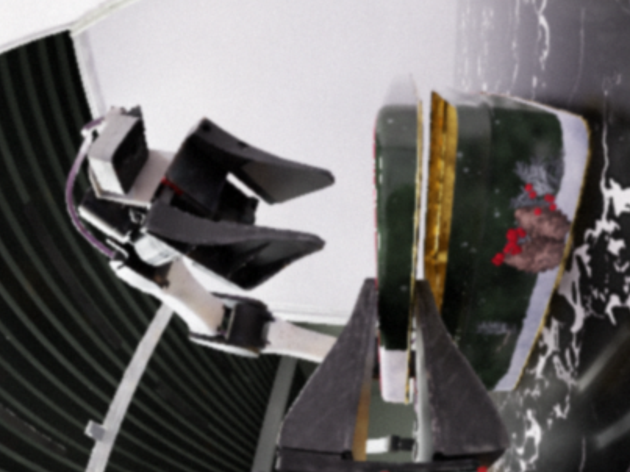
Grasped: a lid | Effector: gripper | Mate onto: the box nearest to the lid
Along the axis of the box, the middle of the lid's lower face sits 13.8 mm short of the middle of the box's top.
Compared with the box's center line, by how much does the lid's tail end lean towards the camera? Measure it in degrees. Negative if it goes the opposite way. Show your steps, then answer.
If it were straight, the lid would be seen about 89° from end-on
It's seen about 88° from end-on
Its tail end leans 89 - 88 = 1° closer to the camera, so its leading end points farther from the camera
Final answer: 1
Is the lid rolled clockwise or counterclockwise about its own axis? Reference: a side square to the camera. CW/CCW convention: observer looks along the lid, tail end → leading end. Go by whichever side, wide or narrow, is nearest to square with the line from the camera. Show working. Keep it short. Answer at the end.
Across its leading end, its midline runs from (409, 316) to (416, 79)
Square to the camera, that would run from (409, 350) to (414, 90)
So it's rolled about 30° clockwise
Final answer: Clockwise
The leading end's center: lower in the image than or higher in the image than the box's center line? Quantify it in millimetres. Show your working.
Leading end at (413, 220), box at (433, 219)
Gap along the axis ≈ 13.8 mm
Pushed straight on, it lands at (434, 221)
Its miss has a component of 2.1 px down in the image
Scale that way ≈ 1.51 px/mm
Offset = 2.1 / 1.51 = 1.4 mm
Final answer: Lower, 1.4 mm
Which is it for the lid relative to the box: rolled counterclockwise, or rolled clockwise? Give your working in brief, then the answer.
Across its leading end, its midline runs from (409, 316) to (416, 79)
Matched to the box, that would run from (409, 321) to (416, 79)
So it's rolled about 4° clockwise
Final answer: Clockwise
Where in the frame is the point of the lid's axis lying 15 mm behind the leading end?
(390, 220)
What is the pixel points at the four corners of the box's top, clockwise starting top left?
(431, 86), (460, 104), (428, 400), (423, 258)
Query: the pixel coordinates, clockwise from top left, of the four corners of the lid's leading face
(413, 70), (426, 107), (408, 415), (409, 252)
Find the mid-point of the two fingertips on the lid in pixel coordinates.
(396, 300)
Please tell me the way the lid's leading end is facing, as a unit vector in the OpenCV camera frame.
[1.00, 0.02, -0.04]
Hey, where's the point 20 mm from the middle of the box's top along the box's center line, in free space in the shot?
(403, 218)
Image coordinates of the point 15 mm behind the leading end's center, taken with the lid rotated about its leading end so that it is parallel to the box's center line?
(390, 219)
